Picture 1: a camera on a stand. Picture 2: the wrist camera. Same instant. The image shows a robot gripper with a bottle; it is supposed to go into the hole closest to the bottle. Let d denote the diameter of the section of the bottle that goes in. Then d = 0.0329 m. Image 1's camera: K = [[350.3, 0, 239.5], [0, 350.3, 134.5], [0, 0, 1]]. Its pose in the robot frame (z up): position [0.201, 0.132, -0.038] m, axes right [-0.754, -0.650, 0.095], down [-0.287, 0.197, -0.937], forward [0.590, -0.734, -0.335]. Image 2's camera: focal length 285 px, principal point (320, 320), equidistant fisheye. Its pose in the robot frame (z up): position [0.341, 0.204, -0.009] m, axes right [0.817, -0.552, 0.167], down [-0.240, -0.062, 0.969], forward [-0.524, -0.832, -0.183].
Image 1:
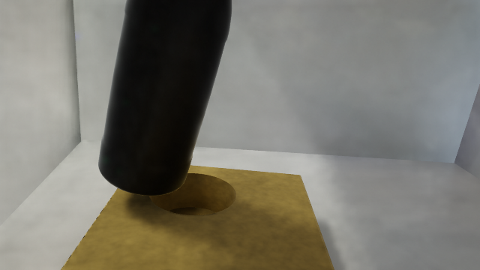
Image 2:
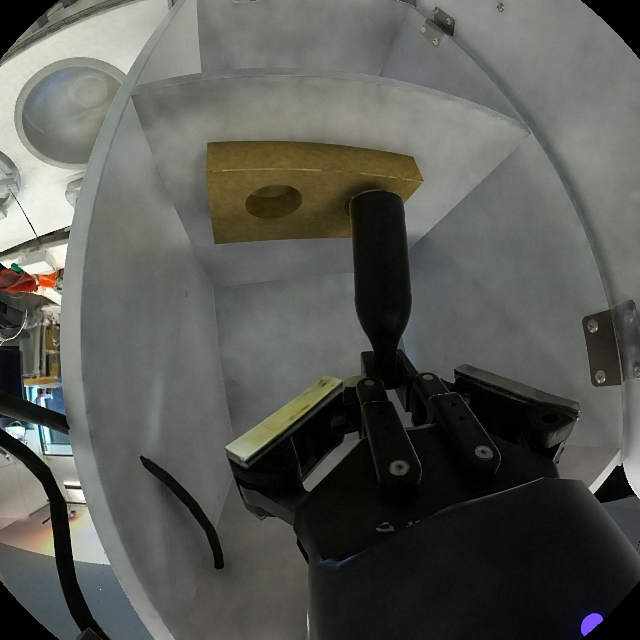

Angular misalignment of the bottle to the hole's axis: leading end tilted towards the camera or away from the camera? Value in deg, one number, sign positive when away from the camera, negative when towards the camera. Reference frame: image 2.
-8
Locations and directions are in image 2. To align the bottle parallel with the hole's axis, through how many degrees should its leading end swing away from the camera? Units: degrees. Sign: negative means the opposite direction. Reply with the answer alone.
8
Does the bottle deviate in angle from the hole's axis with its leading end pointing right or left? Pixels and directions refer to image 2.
right
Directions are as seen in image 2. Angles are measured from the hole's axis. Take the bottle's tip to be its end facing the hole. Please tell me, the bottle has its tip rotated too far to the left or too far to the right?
Too far to the right.
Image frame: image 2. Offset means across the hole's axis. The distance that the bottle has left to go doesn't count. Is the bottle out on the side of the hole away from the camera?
No
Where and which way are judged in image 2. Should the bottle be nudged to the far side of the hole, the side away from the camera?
Yes
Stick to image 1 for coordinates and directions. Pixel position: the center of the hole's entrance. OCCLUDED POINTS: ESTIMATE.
(193, 192)
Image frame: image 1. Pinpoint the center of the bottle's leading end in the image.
(142, 172)
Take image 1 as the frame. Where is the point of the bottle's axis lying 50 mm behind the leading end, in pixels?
(172, 44)
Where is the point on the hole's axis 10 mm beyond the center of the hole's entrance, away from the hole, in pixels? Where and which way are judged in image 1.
(194, 169)
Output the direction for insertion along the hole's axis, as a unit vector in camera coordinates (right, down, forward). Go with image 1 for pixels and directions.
[-0.10, 0.94, 0.33]
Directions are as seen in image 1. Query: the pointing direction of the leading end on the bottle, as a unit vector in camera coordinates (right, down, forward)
[-0.30, 0.87, 0.39]
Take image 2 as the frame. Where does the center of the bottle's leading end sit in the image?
(375, 200)
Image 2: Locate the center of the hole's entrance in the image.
(368, 204)
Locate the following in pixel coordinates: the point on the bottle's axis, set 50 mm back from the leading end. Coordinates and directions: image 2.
(382, 284)
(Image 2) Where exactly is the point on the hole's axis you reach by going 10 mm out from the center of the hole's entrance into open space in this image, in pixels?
(372, 217)
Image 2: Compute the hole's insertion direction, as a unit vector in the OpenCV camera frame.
[-0.17, -0.97, 0.18]
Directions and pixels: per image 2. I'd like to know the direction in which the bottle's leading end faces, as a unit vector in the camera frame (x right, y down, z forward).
[-0.04, -1.00, 0.00]
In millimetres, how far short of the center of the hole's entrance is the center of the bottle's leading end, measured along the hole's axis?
10.1 mm
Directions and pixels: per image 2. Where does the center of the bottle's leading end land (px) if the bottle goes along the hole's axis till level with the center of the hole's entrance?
(371, 187)
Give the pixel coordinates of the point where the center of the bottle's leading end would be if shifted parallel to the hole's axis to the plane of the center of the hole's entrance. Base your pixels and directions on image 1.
(142, 196)
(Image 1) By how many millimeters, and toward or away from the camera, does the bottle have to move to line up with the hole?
3.1 mm away from the camera.
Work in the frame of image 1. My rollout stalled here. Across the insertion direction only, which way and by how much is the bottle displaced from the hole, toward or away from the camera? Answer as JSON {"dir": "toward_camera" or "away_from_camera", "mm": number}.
{"dir": "toward_camera", "mm": 3.1}
